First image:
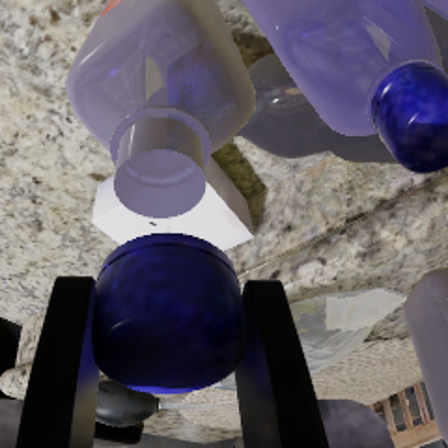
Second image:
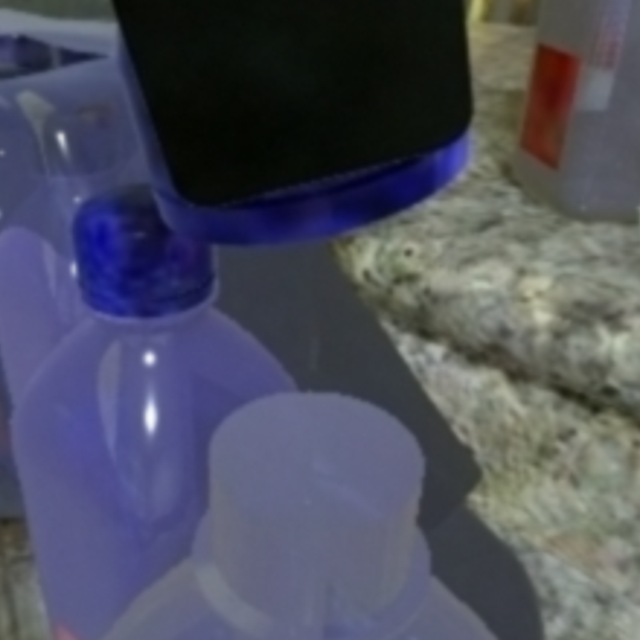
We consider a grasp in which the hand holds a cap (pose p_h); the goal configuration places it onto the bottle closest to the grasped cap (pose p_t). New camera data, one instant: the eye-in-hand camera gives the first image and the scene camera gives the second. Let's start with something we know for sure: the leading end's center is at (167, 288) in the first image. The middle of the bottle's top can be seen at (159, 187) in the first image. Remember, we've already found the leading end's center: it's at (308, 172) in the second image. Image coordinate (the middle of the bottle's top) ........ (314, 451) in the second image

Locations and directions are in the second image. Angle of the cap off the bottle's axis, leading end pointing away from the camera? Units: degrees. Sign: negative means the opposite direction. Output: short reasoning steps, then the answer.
If it were straight, the cap would be seen about 72° from end-on
It's seen about 69° from end-on
Its rear end leans 72 - 69 = 3° towards the camera, so its leading end points away from the camera
Answer: 3

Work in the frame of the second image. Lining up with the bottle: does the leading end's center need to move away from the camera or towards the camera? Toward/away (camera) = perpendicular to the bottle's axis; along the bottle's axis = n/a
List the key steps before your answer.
The second image: leading end at (308, 172), bottle at (314, 451)
The first image: leading end at (167, 288), bottle at (159, 187)
Let g be the gap along the axis, d the offset away from the second image's camera, and s the offset to the right in the second image
s ≈ -2.1 mm
In the second image it looks 27.6 mm out along the axis: 0.78 g + 0.63 d + 0.01 s = 27.6
In the first image it looks 1.6 mm across the axis (right is positive): 0.99 d - 0.17 s = 1.6
Solving: g = 34.4 mm, d = 1.3 mm
Answer: Towards

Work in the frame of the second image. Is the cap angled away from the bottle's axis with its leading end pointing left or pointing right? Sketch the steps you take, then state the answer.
Leading end at (308, 172)
10 mm back along its center line: (289, 71)
If it were straight, that would be at (312, 67)
The difference has a component of 22.9 px left
At about 10.86 px/mm, that's 22.9 / 10.86 = 2.1 mm
Its rear end leans asin(2.1 / 10) = 12° that way, so its leading end points right
Answer: Right

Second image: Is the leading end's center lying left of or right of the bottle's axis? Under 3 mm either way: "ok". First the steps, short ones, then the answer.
Leading end at (308, 172), bottle at (314, 451)
Gap along the axis ≈ 34.5 mm
Pushed straight on, it lands at (297, 443)
Its miss has a component of 17.5 px left
Scale that way ≈ 8.21 px/mm
Offset = 17.5 / 8.21 = 2.1 mm
Answer: ok

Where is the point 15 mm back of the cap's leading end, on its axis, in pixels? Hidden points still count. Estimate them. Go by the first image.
(167, 344)

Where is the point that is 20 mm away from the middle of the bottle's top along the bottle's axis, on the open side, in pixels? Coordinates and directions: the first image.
(159, 242)

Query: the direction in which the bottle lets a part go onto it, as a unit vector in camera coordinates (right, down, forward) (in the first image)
[-0.03, -0.75, 0.66]

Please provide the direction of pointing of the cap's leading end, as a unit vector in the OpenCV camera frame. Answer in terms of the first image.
[-0.03, -0.59, 0.81]

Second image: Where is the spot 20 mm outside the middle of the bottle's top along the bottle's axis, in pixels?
(322, 307)

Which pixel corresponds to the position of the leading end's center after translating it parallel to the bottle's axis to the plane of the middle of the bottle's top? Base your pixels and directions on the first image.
(165, 182)

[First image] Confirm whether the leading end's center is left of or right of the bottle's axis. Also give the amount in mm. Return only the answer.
Right, 1.6 mm

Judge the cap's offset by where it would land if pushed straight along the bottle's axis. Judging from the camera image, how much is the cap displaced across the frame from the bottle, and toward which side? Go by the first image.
1.6 mm toward the right
